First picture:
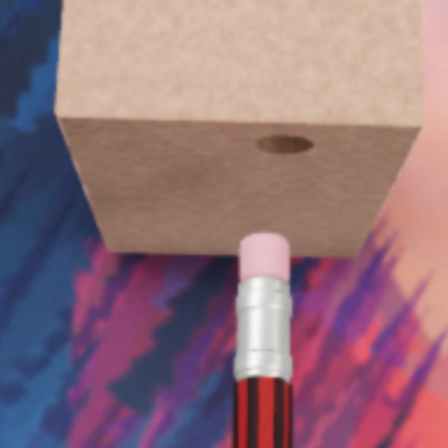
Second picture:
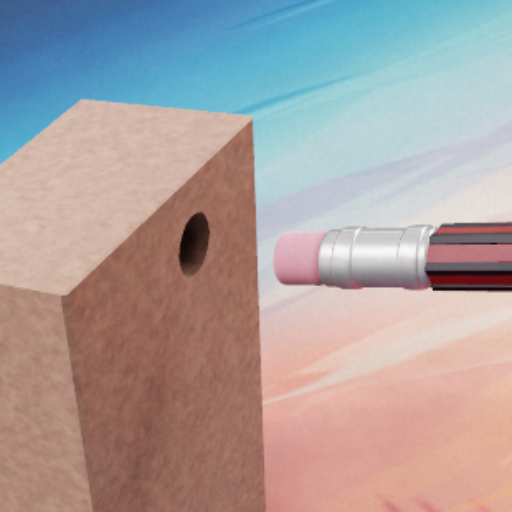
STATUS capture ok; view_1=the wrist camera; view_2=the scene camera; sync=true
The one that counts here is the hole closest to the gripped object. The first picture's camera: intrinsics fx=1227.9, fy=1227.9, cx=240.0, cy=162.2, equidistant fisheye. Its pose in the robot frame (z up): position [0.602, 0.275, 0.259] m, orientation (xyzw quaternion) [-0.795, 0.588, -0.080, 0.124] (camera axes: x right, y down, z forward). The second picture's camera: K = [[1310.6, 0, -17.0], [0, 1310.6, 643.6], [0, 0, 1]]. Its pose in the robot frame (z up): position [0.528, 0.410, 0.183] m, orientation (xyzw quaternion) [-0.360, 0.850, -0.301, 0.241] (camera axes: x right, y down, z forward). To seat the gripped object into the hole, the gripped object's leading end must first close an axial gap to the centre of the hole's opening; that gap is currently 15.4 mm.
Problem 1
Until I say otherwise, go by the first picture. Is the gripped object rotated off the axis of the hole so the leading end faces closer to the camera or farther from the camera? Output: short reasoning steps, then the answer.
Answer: If it were straight, the gripped object would be seen about 77° from end-on
It's seen about 67° from end-on
Its tail end leans 77 - 67 = 10° closer to the camera, so its leading end points farther from the camera
Final answer: farther

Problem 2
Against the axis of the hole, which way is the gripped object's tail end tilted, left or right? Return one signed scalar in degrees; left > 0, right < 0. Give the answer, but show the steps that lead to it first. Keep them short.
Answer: Leading end at (264, 240)
20 mm back along its center line: (263, 370)
If it were straight, that would be at (262, 374)
The difference has a component of 1.0 px right
At about 7.0 px/mm, that's 1.0 / 7.0 = 0.1 mm
Its tail end leans asin(0.1 / 20) = 0° that way
Final answer: 0

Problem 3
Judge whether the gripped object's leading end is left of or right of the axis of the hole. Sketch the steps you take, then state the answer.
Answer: Leading end at (264, 240), hole at (283, 144)
Gap along the axis ≈ 15.4 mm
Pushed straight in, it lands at (266, 141)
Its miss has a component of 17.2 px left
Scale that way ≈ 6.59 px/mm
Offset = 17.2 / 6.59 = 2.6 mm
Final answer: left

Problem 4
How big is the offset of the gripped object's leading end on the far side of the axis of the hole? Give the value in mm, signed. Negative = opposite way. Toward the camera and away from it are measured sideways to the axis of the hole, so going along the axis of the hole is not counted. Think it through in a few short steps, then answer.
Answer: The first picture: leading end at (264, 240), hole at (283, 144)
The second picture: leading end at (282, 258), hole at (194, 244)
Let g be the gap along the axis, d the offset away from the first picture's camera, and s the offset to the right in the first picture
s ≈ -2.6 mm
In the first picture it looks 14.1 mm out along the axis: 0.95 g + 0.31 d = 14.1
In the second picture it looks 0.0 mm across the axis (down is positive): 0.83 d - 0.56 s = 0.0
Solving: g = 15.4 mm, d = -1.8 mm
Final answer: -1.8
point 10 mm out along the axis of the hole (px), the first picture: (282, 208)
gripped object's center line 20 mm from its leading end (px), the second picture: (422, 257)
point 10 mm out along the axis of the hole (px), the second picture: (256, 254)
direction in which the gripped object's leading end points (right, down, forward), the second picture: [-0.77, -0.17, 0.61]
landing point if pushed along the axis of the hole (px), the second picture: (184, 243)
